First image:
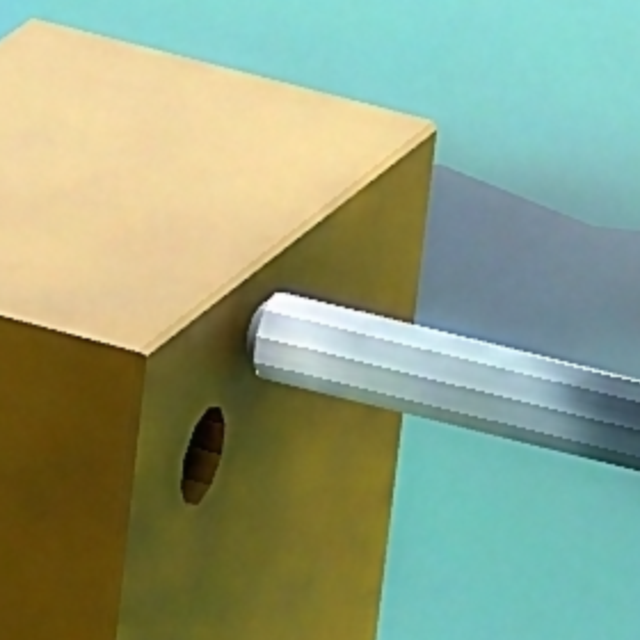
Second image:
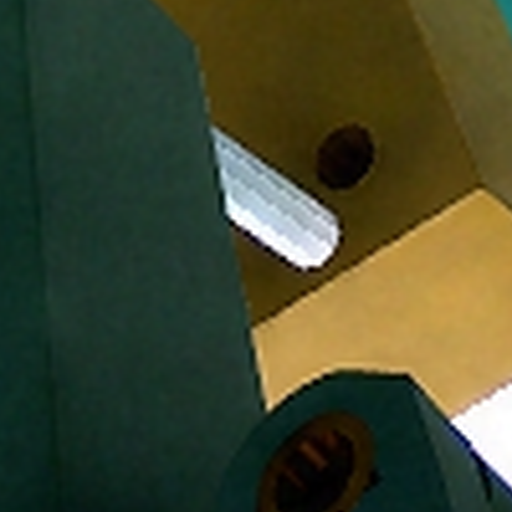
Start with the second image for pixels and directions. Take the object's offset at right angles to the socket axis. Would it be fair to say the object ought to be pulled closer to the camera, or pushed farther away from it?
pushed

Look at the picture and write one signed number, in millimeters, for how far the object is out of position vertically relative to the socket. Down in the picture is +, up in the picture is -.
+7.4 mm

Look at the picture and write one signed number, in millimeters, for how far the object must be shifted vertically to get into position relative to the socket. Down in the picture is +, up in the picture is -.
-7.4 mm
